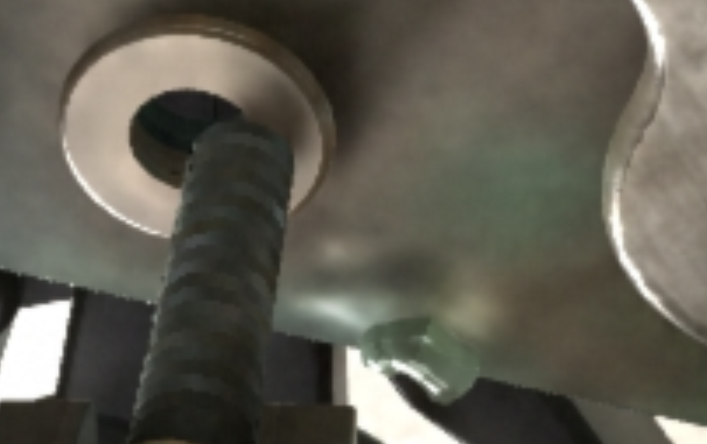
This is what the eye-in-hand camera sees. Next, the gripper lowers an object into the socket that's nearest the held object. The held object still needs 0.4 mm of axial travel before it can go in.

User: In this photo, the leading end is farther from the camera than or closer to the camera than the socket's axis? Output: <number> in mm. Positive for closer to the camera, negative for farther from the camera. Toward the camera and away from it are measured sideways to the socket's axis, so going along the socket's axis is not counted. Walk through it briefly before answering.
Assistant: Leading end at (243,156), socket at (193,140)
Gap along the axis ≈ 0.4 mm
Pushed straight in, it lands at (243,154)
Its miss has a component of 2.9 px farther from the camera
Scale that way ≈ 9.13 px/mm
Offset = 2.9 / 9.13 = 0.3 mm
Answer: -0.3
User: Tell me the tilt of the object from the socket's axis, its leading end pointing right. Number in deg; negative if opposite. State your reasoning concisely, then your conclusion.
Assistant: Leading end at (243,156)
30 mm back along its center line: (196,412)
If it were straight, that would be at (192,411)
The difference has a component of 4.0 px right
At about 13.55 px/mm, that's 4.0 / 13.55 = 0.3 mm
Its rear end leans asin(0.3 / 30) = 1° that way, so its leading end points left
Answer: -1
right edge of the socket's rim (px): (257,154)
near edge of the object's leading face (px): (252,115)
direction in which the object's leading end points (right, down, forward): [0.08, -0.52, 0.85]
